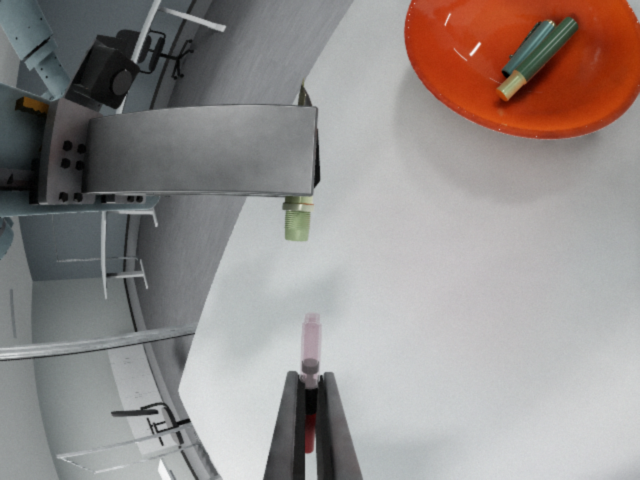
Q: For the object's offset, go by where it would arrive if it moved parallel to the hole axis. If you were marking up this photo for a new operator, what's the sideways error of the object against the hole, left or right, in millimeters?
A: Right, 7.0 mm
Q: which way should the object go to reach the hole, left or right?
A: left
